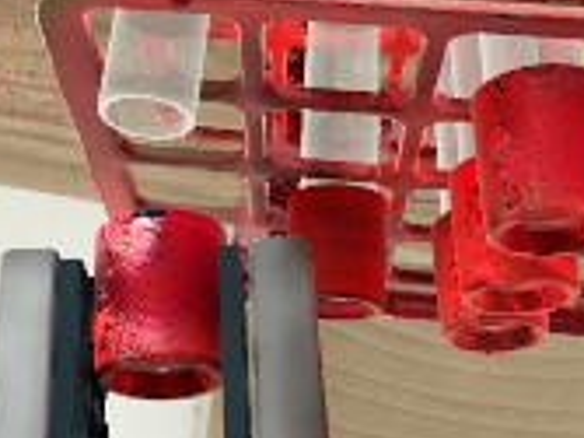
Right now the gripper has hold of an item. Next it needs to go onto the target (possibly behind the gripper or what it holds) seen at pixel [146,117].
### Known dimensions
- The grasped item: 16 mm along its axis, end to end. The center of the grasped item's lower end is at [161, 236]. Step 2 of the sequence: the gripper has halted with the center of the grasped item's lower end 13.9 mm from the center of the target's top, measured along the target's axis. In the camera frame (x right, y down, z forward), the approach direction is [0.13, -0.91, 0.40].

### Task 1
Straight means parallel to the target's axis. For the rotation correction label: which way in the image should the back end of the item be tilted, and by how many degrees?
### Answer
Left, 8°
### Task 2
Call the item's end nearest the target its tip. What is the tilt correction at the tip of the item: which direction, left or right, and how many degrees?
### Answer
Right, 8°
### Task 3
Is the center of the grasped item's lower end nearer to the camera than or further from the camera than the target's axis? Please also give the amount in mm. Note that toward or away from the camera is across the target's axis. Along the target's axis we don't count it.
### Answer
Further, 0.1 mm
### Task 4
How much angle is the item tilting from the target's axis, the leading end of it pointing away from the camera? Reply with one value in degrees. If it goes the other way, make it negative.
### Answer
5
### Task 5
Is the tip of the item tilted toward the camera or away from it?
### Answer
away
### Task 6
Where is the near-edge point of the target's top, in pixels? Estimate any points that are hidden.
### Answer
[149, 94]
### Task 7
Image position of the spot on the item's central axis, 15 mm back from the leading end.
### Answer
[161, 369]
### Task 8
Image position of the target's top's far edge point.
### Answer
[143, 139]
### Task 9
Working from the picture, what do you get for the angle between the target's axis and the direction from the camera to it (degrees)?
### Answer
64°
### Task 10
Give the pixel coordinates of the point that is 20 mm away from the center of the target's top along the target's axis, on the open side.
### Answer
[118, 284]
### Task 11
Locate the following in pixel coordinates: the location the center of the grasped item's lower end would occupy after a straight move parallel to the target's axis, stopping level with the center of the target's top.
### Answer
[178, 123]
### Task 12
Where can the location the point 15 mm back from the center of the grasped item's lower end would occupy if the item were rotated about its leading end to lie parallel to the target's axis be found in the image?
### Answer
[141, 371]
